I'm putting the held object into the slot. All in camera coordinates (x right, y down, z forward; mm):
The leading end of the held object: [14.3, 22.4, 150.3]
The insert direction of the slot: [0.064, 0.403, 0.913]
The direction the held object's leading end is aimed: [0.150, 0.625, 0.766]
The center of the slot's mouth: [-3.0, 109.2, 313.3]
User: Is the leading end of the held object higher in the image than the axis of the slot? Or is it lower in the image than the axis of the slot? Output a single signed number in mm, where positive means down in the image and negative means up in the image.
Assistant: -13.7
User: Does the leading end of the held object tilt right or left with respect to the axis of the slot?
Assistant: Right
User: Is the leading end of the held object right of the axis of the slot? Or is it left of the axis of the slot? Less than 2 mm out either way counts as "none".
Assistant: Right
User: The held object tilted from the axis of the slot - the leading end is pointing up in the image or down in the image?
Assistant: Down
